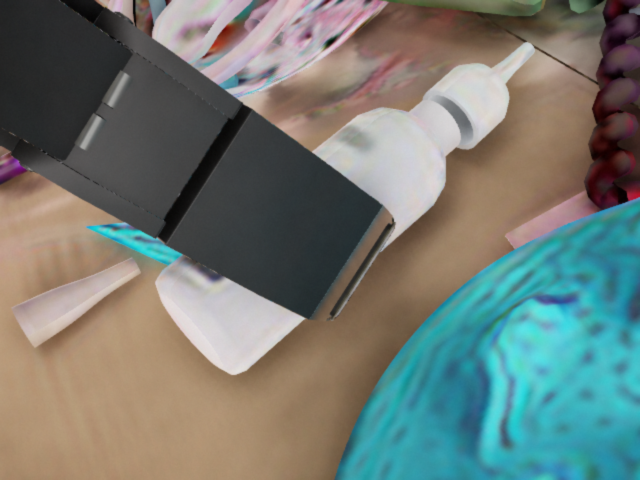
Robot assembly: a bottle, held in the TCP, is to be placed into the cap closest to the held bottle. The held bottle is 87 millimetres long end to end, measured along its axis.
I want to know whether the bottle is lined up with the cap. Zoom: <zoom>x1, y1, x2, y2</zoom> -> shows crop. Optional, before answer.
<zoom>340, 60, 500, 220</zoom>
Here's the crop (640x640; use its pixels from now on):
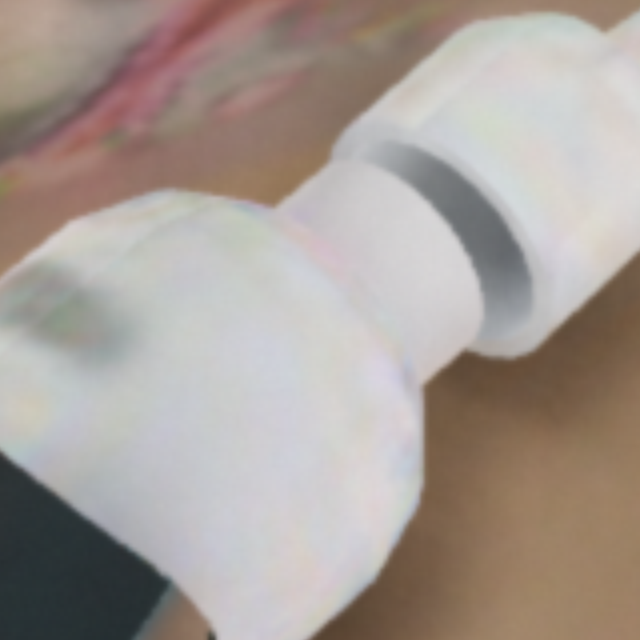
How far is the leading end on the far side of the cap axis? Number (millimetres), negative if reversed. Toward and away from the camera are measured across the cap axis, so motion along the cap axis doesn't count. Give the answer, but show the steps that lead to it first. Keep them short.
Leading end at x=395, y=257, cap at x=437, y=241
Gap along the axis ≈ 3.9 mm
Pushed straight in, it lands at x=432, y=223
Its miss has a component of 8.8 px toward the camera
Scale that way ≈ 7.6 px/mm
Offset = 8.8 / 7.6 = 1.2 mm
Answer: -1.2
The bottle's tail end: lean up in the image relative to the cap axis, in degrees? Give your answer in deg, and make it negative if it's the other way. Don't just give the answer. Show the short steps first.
Leading end at x=395, y=257
20 mm back along its center line: x=190, y=428
If it were straight, that would be at x=195, y=438
The difference has a component of 10.3 px up in the image
At about 15.21 px/mm, that's 10.3 / 15.21 = 0.7 mm
Its tail end leans asin(0.7 / 20) = 2° that way, so its leading end points down in the image
Answer: +2
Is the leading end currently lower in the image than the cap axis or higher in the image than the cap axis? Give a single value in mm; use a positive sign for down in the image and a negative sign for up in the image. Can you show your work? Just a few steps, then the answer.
Leading end at x=395, y=257, cap at x=437, y=241
Gap along the axis ≈ 3.9 mm
Pushed straight in, it lands at x=432, y=223
Its miss has a component of 17.1 px up in the image
Scale that way ≈ 14.65 px/mm
Offset = 17.1 / 14.65 = 1.2 mm
Answer: -1.2
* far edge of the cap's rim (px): x=392, y=283
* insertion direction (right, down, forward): [0.70, -0.64, 0.31]
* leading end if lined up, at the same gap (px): x=400, y=275
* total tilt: 2°
